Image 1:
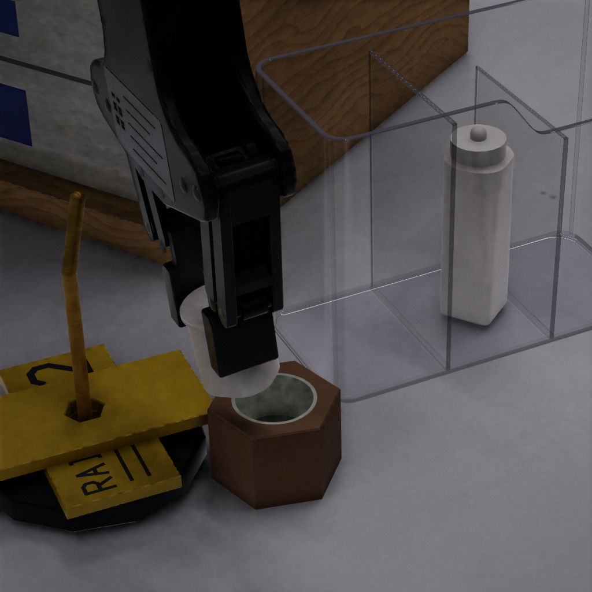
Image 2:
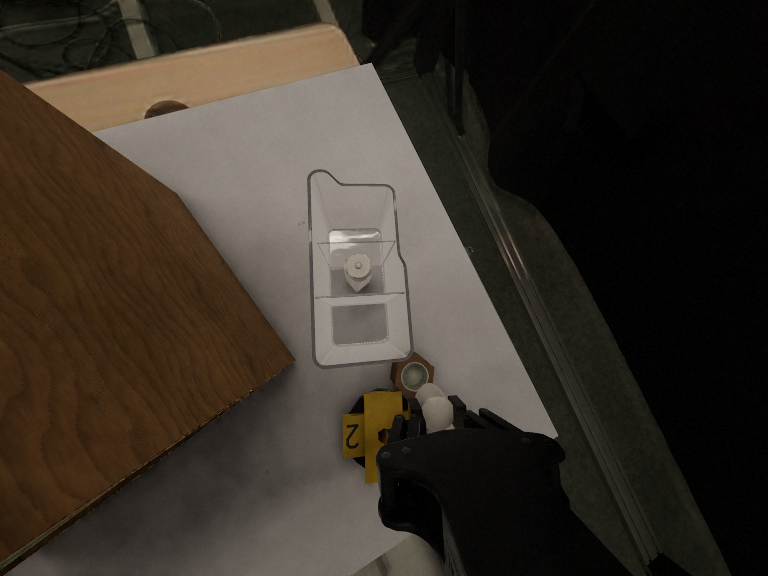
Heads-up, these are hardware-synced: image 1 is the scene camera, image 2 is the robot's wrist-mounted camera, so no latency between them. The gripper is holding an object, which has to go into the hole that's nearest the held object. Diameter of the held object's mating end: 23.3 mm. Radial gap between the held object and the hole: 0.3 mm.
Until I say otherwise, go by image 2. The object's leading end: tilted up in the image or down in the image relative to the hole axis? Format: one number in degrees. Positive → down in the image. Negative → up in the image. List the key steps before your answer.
Leading end at (429, 396)
20 mm back along its center line: (435, 409)
If it were straight, that would be at (437, 405)
The difference has a component of 4.0 px down in the image
At about 1.4 px/mm, that's 4.0 / 1.4 = 2.9 mm
Its rear end leans asin(2.9 / 20) = 8° that way, so its leading end points up in the image
So: -8
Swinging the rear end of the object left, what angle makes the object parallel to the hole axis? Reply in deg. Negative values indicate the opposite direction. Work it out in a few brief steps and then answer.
Leading end at (429, 396)
20 mm back along its center line: (435, 409)
If it were straight, that would be at (437, 405)
The difference has a component of 2.0 px left
At about 1.27 px/mm, that's 2.0 / 1.27 = 1.6 mm
Its rear end leans asin(1.6 / 20) = 5° that way, so its leading end points right
So: -5
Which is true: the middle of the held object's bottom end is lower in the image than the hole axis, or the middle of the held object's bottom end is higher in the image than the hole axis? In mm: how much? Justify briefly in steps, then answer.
Leading end at (429, 396), hole at (414, 376)
Gap along the axis ≈ 17.3 mm
Pushed straight in, it lands at (423, 390)
Its miss has a component of 14.2 px down in the image
Scale that way ≈ 1.13 px/mm
Offset = 14.2 / 1.13 = 12.6 mm
So: 12.6 mm lower
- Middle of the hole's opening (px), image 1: (274, 398)
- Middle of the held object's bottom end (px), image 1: (241, 375)
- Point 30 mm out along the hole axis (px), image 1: (271, 317)
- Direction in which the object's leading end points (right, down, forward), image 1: [0.18, 0.83, 0.53]
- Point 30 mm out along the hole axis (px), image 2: (424, 386)
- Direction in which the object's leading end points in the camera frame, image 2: [-0.05, 0.00, 1.00]
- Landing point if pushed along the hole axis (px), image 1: (243, 421)
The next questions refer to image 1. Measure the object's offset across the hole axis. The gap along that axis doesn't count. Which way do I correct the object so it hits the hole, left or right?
right
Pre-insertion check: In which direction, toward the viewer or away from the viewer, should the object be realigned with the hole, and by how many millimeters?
Away from the viewer, 11.1 mm
